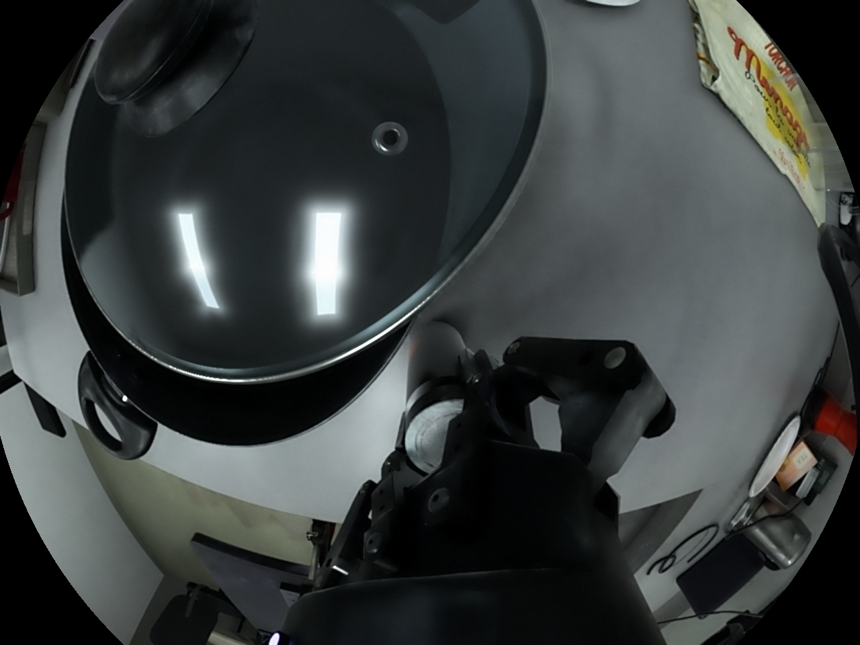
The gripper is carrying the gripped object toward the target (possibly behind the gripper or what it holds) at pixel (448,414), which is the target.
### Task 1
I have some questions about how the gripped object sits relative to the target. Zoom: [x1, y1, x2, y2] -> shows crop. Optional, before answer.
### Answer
[380, 330, 520, 470]
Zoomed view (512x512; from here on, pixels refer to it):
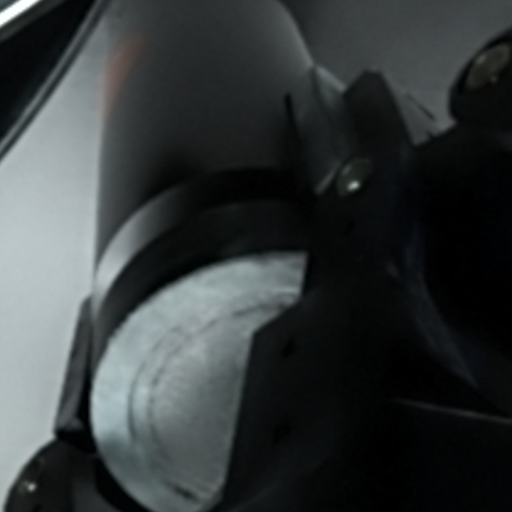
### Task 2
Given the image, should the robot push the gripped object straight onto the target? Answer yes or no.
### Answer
Yes. It's lined up and straight, so push it straight on.
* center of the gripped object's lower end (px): (259, 346)
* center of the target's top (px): (250, 307)
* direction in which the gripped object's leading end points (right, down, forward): [-0.05, -0.27, 0.96]
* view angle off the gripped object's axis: 36°
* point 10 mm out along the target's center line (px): (258, 351)
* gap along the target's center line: 0.010 m
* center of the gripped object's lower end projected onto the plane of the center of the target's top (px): (251, 304)
